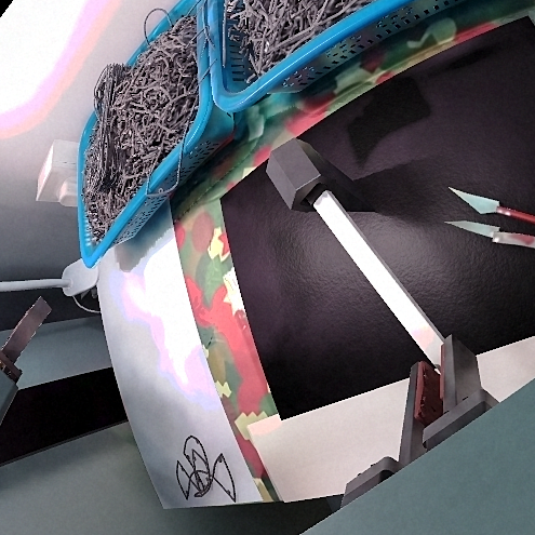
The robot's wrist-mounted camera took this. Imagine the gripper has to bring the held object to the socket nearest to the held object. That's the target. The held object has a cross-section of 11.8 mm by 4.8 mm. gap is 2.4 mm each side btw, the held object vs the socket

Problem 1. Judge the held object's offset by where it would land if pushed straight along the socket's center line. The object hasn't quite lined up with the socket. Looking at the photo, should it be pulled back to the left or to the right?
It should be pulled back to the left.
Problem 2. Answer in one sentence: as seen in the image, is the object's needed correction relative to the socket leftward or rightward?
Its needed correction is leftward.
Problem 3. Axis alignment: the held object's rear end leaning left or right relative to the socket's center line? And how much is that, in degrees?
1.4° right
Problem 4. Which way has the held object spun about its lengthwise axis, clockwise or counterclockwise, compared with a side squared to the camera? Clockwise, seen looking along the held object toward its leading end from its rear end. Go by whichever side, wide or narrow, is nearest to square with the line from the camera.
Counterclockwise
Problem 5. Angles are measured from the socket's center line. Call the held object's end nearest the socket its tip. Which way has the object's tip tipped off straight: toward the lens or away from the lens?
Toward the lens, by 2.7°.
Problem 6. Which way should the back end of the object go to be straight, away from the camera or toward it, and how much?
Toward the camera, 2.7 degrees.
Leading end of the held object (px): [321, 197]
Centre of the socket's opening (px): [313, 194]
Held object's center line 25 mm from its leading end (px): [345, 230]
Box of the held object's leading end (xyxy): [311, 189, 330, 205]
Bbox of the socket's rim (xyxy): [298, 182, 328, 206]
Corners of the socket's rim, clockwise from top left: [318, 182], [328, 185], [309, 206], [298, 204]
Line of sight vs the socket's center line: 57.0°
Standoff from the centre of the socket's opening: 3 mm
